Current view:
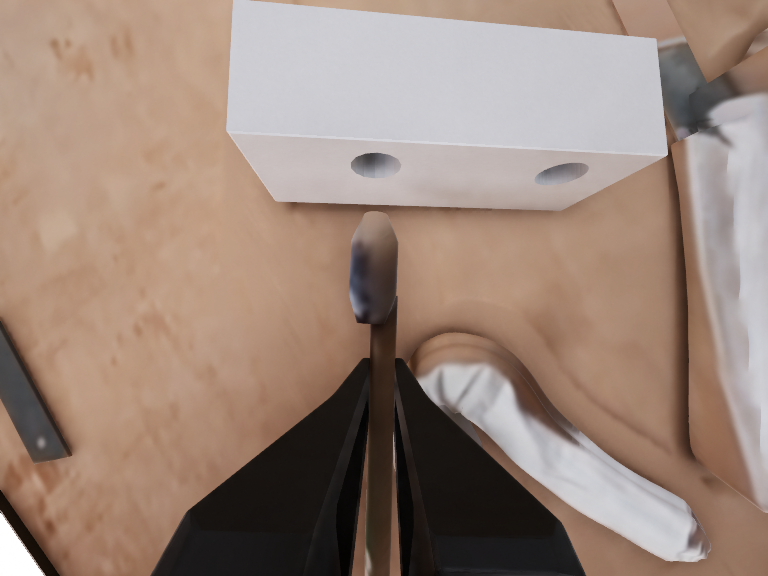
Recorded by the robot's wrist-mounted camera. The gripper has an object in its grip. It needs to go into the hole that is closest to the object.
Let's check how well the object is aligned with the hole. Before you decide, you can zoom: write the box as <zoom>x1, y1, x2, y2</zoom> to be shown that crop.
<zoom>190, 70, 510, 390</zoom>
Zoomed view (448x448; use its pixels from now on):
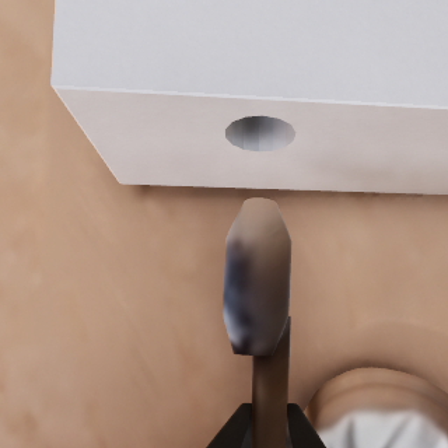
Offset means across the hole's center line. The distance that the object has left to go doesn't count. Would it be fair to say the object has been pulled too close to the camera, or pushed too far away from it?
pushed
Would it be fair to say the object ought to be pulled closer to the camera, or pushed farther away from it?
pulled
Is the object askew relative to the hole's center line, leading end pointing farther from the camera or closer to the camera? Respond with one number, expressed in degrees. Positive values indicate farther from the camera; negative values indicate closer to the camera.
-2
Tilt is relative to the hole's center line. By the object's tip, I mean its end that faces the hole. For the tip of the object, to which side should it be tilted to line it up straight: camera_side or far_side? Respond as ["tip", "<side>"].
["tip", "far_side"]
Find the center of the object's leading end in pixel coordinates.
(260, 202)
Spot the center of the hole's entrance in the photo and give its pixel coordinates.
(260, 135)
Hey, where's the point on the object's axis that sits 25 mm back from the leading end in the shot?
(257, 294)
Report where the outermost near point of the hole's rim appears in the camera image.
(260, 115)
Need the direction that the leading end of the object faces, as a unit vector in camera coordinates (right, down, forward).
[0.03, -1.00, 0.07]
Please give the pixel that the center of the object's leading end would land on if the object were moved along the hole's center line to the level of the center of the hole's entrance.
(260, 141)
